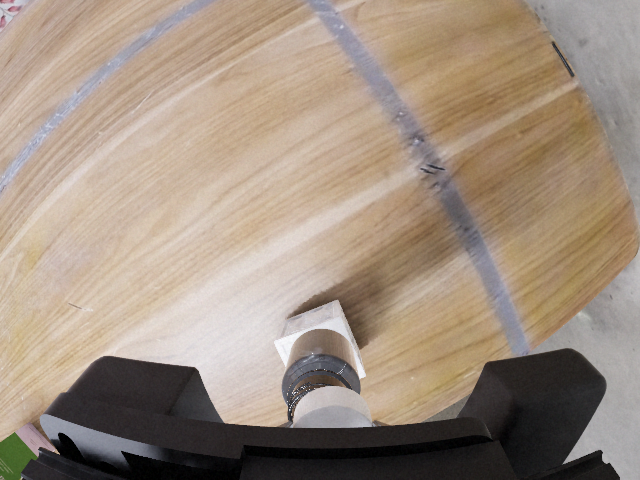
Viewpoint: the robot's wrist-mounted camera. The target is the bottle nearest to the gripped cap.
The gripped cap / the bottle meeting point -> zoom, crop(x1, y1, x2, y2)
crop(270, 340, 410, 480)
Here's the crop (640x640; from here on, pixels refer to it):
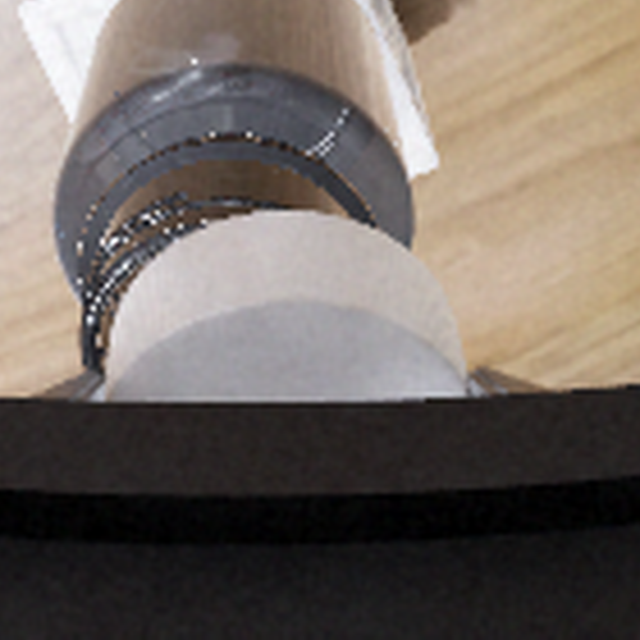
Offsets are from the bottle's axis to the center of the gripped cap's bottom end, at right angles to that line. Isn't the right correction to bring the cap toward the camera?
No
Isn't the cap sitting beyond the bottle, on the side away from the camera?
No
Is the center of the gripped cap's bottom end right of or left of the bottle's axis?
right
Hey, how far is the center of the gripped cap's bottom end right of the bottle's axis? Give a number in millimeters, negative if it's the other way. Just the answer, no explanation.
6.0
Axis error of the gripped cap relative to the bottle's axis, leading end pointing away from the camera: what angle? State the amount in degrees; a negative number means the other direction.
0.8
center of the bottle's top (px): (228, 352)
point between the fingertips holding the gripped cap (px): (275, 406)
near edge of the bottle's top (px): (228, 224)
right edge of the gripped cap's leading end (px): (458, 352)
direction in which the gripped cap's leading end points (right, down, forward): [0.01, -0.04, 1.00]
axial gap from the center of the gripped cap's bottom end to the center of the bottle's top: 4.2 mm
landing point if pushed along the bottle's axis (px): (283, 336)
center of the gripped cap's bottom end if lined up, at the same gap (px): (228, 372)
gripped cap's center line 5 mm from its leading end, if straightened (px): (285, 383)
